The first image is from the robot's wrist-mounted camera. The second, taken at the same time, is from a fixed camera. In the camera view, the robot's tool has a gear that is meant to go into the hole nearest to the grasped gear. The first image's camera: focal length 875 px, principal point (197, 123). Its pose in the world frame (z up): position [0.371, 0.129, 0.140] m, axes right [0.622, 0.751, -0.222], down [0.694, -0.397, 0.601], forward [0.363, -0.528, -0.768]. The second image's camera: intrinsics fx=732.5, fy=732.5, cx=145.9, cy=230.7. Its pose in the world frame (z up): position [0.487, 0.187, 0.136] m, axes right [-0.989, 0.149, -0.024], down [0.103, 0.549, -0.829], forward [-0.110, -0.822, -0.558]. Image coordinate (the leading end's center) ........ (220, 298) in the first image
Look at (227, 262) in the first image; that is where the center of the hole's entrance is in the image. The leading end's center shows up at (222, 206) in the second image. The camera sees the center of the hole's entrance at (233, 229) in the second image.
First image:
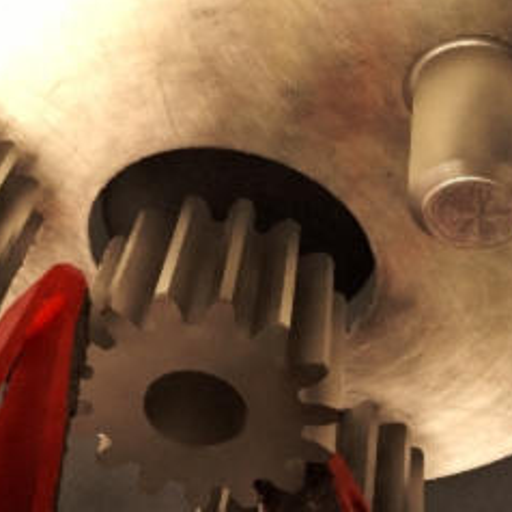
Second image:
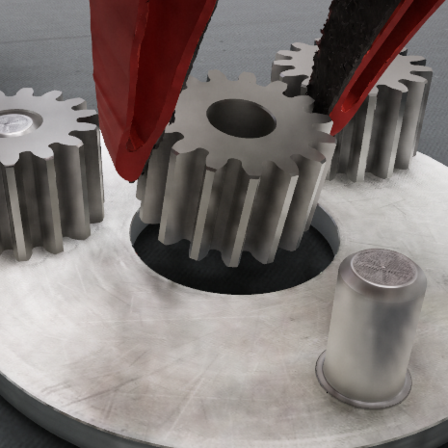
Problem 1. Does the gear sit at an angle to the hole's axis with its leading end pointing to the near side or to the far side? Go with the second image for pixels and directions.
far side
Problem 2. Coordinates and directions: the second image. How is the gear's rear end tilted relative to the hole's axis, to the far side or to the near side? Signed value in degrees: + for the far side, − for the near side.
-7
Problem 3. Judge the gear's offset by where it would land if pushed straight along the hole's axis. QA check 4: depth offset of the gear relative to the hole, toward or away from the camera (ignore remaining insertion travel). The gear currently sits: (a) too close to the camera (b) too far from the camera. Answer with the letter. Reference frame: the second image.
b
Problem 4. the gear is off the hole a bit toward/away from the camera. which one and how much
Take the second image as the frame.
away, 1.5 mm
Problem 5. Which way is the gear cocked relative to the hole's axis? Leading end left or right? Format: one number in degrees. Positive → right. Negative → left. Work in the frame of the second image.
-8
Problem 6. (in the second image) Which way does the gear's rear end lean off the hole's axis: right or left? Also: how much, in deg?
right, 8 degrees
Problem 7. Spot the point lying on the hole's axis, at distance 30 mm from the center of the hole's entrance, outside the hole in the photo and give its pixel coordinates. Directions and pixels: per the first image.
(187, 410)
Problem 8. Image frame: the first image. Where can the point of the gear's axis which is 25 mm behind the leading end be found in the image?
(196, 407)
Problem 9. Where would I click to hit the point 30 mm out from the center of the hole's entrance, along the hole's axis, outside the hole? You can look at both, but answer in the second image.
(238, 117)
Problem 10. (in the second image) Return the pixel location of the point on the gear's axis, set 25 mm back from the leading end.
(240, 120)
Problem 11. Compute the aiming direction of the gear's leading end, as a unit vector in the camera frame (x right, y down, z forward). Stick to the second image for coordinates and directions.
[-0.09, 0.74, 0.66]
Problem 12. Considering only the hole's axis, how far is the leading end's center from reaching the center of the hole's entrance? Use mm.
5.5 mm
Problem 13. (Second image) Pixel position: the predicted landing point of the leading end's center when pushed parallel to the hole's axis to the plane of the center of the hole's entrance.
(221, 225)
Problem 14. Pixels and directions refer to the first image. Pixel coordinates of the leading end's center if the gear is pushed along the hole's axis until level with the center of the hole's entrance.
(226, 275)
